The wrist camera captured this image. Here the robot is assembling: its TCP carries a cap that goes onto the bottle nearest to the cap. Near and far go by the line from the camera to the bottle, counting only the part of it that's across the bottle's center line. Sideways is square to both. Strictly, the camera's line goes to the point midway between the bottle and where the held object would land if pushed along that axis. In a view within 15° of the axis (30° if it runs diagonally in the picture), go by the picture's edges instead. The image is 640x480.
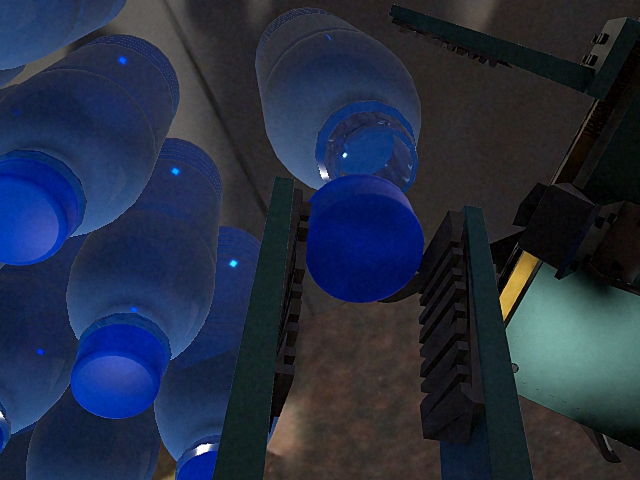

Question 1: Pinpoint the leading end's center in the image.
(356, 228)

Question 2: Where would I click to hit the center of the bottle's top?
(376, 167)

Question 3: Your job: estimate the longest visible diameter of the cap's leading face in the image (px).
117 px

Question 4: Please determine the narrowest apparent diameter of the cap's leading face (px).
104 px

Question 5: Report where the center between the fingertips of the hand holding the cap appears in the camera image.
(367, 227)

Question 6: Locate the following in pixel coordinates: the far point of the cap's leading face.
(381, 272)

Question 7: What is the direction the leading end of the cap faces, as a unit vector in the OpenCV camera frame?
[-0.11, -0.44, 0.89]

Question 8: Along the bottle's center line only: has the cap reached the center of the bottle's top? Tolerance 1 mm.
no

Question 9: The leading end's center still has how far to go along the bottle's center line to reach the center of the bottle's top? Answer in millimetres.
25 mm

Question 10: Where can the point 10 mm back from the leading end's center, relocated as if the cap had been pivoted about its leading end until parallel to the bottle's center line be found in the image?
(364, 245)

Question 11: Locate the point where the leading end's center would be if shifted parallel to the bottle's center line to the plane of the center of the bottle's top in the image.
(341, 193)

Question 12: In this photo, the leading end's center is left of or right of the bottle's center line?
left

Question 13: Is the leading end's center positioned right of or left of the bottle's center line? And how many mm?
left, 12 mm

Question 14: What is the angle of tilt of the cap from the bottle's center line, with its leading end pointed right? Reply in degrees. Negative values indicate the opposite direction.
1.1

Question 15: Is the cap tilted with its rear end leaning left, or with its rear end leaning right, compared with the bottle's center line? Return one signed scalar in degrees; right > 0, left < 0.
-1.1

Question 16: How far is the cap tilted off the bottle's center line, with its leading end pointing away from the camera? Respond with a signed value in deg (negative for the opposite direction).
-0.6

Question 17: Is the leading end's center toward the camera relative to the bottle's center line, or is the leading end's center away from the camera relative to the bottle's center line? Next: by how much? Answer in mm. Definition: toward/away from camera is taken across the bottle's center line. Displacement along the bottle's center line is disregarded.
away, 2 mm

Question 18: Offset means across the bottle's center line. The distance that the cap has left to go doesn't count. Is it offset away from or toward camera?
Away
